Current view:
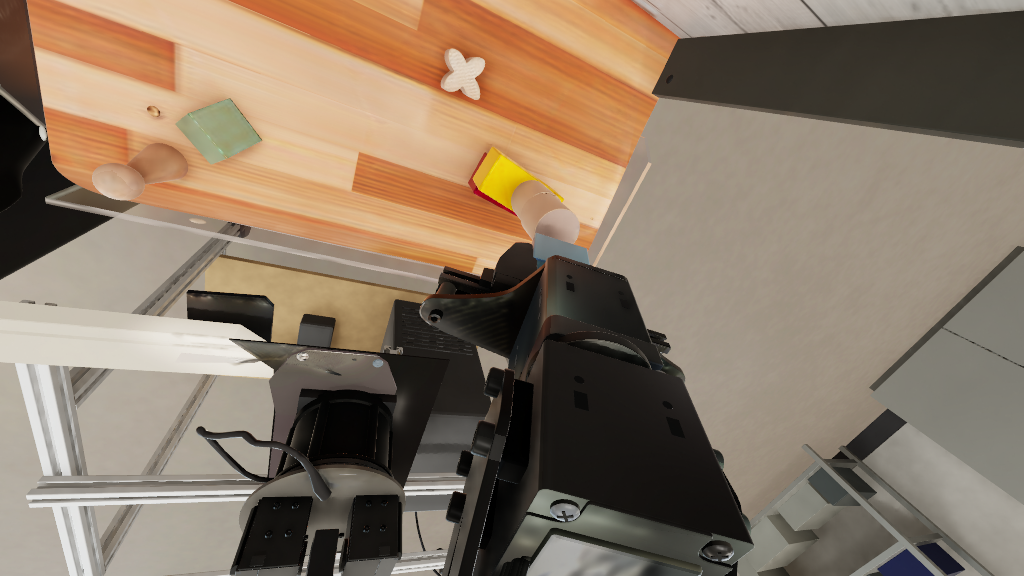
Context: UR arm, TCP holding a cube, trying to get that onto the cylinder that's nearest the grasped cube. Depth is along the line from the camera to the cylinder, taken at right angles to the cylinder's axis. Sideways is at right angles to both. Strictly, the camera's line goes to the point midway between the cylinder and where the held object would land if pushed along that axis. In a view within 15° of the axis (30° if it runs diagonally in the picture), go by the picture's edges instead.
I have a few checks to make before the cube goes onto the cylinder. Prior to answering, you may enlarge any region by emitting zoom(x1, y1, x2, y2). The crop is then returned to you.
zoom(470, 160, 600, 290)
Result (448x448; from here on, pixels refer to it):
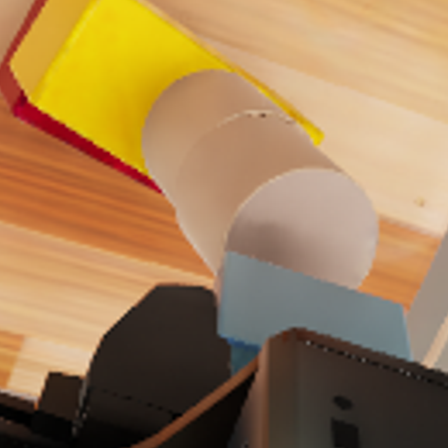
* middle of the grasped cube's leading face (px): (282, 357)
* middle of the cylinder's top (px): (301, 249)
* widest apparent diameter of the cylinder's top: 173 px
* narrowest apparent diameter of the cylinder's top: 143 px
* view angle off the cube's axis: 28 degrees
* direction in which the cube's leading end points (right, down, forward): [0.10, -0.53, 0.84]
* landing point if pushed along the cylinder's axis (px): (238, 299)
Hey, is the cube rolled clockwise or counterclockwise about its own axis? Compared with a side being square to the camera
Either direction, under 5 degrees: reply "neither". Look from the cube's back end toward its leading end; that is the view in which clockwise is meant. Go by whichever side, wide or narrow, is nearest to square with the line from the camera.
clockwise
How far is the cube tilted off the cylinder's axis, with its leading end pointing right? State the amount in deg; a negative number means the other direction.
+16
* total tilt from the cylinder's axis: 21 degrees
